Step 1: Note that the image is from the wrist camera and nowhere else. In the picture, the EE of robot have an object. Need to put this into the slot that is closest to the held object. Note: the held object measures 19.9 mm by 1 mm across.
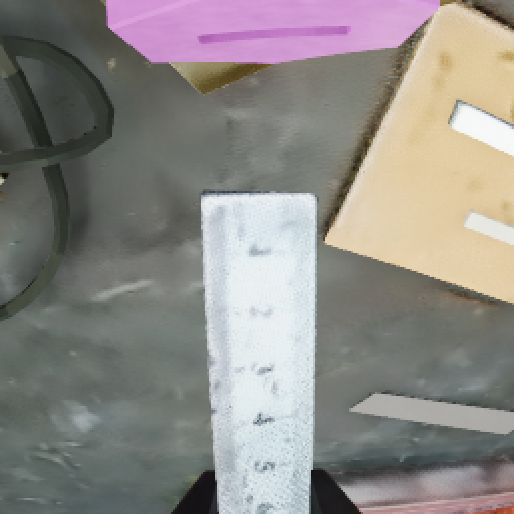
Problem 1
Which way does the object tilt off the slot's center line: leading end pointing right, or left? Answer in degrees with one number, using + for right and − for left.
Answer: +4
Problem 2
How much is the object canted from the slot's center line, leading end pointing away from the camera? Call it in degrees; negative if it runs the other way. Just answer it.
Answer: 0
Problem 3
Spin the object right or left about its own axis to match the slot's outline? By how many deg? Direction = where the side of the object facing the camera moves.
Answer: 16° left
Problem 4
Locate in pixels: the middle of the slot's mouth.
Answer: (274, 33)
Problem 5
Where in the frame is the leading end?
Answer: (260, 188)
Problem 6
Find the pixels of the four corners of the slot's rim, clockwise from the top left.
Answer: (195, 36), (353, 26), (348, 34), (200, 44)
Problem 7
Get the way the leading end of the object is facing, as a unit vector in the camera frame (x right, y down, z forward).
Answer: [0.00, -0.95, -0.31]
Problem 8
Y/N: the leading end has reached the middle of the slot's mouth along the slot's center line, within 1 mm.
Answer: No
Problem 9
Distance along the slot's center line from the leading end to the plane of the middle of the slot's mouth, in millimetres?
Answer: 25.6 mm
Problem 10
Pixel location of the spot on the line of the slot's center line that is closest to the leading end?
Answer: (285, 186)
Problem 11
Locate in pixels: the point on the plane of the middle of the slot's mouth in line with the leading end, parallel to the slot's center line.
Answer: (249, 35)
